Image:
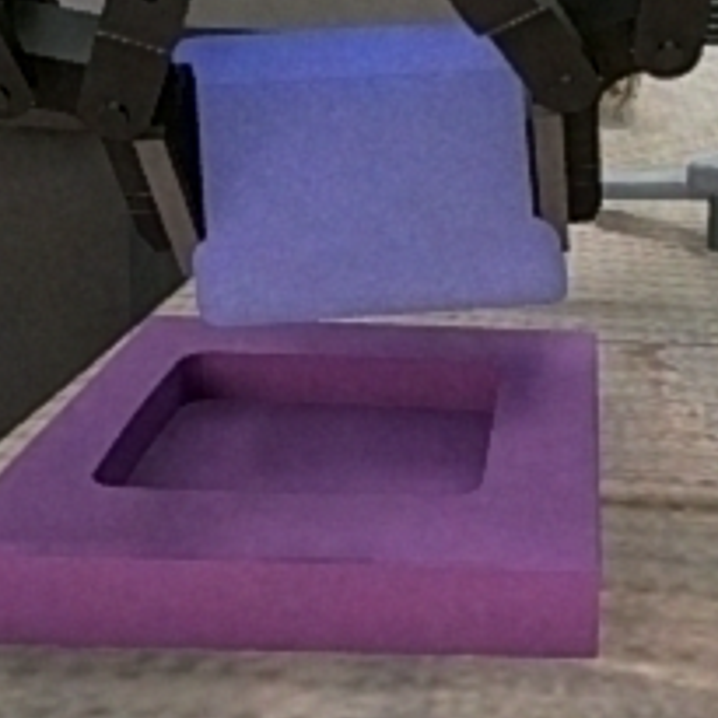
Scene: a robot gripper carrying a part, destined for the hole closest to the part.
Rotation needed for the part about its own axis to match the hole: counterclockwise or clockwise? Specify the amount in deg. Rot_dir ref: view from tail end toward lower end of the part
0°

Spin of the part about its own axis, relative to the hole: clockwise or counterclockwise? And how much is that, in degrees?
0°

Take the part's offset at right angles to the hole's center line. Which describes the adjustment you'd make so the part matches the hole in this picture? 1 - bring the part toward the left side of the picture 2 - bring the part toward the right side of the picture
1

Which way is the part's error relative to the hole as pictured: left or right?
Right

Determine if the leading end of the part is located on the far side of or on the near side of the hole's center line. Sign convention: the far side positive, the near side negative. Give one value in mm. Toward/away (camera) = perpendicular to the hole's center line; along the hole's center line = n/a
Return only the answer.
10.1

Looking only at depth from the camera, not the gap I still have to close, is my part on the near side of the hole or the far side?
It's on the far side.

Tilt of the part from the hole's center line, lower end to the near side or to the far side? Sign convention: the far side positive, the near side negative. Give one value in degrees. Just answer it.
-19

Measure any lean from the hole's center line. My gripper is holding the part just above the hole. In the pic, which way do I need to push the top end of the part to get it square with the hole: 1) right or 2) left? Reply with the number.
1

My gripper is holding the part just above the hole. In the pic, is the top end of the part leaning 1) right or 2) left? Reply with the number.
2

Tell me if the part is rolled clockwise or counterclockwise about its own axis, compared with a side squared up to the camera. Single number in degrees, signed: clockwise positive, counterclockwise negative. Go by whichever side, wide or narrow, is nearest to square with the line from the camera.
7

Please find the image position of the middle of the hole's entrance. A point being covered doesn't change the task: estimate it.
(315, 416)

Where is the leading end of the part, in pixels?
(401, 314)

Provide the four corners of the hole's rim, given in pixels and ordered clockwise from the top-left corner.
(185, 349), (503, 361), (480, 499), (72, 487)

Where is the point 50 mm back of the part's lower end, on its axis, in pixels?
(388, 81)

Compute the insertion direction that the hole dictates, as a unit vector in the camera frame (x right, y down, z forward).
[-0.06, 0.97, 0.23]

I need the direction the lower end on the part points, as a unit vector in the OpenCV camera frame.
[0.07, 1.00, -0.07]

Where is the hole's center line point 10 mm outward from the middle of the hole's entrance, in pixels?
(315, 370)

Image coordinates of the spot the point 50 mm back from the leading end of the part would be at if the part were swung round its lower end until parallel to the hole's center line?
(404, 81)

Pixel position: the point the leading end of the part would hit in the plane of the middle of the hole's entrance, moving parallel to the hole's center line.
(400, 395)

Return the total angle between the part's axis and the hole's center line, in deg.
19°
